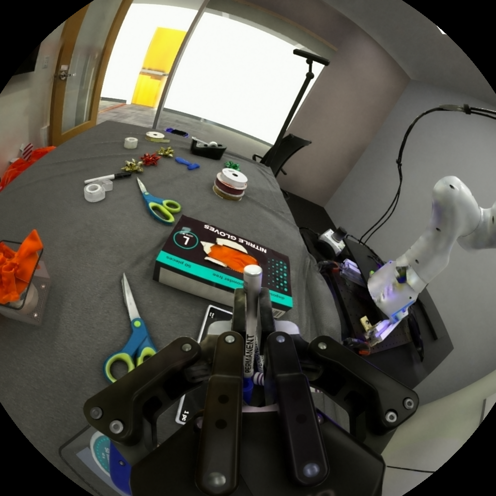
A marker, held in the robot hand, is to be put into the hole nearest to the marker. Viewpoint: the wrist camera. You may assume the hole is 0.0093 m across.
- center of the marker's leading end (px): (246, 382)
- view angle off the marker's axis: 25°
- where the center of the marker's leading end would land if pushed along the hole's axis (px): (246, 385)
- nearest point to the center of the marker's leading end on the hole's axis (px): (244, 380)
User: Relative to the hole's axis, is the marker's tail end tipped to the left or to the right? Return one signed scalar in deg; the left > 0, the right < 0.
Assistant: 1
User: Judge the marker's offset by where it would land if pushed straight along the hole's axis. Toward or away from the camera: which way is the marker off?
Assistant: Toward the camera
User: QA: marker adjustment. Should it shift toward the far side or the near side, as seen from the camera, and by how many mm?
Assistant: Far side, 2 mm
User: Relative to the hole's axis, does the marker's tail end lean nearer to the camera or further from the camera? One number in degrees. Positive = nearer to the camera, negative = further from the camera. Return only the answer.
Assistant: 6
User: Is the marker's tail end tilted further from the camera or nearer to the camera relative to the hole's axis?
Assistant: nearer
